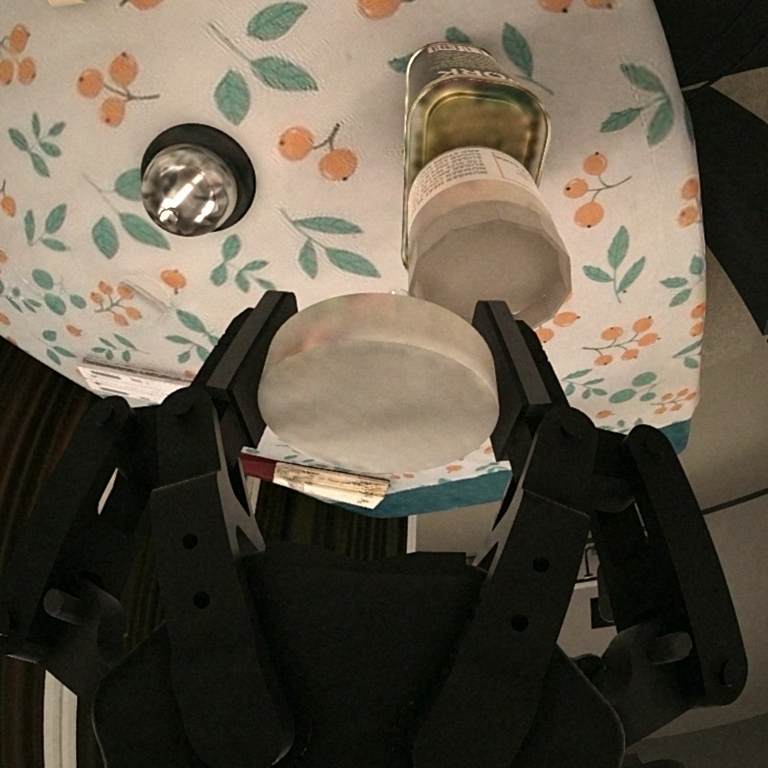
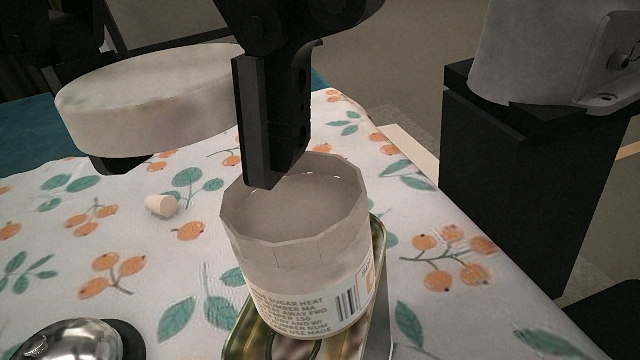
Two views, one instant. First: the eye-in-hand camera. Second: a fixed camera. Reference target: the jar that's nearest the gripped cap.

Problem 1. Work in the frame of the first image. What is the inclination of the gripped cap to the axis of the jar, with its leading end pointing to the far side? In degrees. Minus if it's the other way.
4
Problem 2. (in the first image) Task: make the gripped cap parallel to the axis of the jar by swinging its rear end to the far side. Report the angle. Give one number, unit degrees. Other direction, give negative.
4
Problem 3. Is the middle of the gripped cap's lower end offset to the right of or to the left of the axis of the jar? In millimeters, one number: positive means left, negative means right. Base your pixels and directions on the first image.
30.9
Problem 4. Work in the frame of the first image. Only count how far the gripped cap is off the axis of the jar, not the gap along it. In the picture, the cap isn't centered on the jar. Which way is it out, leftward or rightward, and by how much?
Leftward, 30.9 mm
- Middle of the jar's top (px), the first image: (492, 289)
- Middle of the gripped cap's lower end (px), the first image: (380, 379)
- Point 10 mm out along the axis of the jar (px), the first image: (497, 314)
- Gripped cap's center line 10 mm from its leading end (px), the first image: (377, 414)
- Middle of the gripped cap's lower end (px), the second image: (174, 111)
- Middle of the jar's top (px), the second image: (292, 191)
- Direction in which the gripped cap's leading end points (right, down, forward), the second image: [0.13, 0.83, 0.54]
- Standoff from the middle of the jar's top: 30.6 mm
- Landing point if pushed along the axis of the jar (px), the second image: (207, 190)
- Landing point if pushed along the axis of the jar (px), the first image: (385, 291)
